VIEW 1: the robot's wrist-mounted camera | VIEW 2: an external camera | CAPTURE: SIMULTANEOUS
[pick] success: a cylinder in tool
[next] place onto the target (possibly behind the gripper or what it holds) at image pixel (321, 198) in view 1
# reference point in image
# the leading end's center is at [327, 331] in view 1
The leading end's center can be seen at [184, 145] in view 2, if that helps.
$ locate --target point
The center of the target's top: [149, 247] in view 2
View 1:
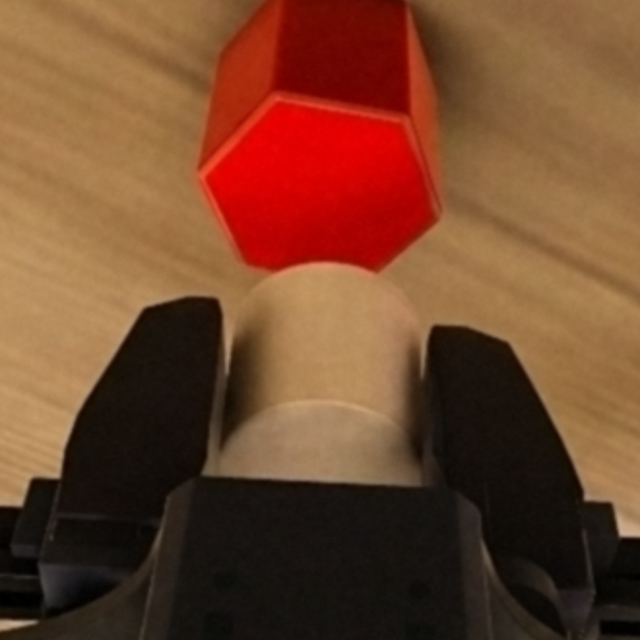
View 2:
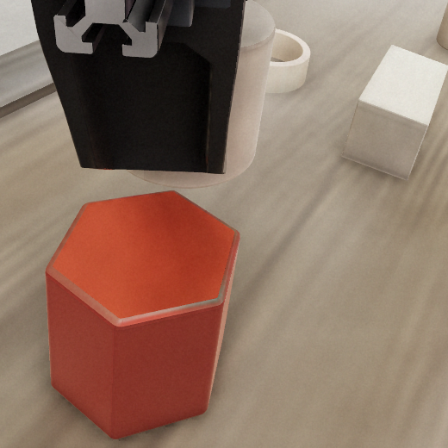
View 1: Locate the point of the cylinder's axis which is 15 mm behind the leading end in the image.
[323, 401]
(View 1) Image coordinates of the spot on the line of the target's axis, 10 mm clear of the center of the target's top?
[318, 236]
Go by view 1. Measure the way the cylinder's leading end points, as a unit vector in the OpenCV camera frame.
[0.03, -0.71, 0.70]
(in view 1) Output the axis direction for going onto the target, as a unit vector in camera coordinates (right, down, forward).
[0.03, -0.72, 0.69]
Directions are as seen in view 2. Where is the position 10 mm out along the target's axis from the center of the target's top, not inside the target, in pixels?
[152, 213]
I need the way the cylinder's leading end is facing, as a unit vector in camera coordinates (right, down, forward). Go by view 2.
[-0.19, 0.84, 0.51]
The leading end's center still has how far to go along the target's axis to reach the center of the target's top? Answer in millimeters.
26.8 mm
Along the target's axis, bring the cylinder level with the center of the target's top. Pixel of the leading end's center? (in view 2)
[174, 241]
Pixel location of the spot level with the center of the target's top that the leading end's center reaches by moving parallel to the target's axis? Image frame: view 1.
[333, 223]
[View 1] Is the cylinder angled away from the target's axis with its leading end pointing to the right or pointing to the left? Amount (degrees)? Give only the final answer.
0 degrees
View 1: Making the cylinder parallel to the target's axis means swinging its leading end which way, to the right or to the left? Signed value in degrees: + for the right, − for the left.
0
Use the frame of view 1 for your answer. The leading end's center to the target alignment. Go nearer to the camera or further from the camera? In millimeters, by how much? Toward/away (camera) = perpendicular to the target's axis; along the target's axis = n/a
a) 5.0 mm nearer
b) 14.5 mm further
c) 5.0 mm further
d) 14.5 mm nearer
a
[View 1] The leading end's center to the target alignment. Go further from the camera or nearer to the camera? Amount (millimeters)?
5.0 mm nearer
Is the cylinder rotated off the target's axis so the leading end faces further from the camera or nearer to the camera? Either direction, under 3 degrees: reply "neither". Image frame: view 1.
neither
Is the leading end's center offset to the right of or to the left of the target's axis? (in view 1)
Right
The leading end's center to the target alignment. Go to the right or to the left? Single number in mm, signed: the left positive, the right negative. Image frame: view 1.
2.4
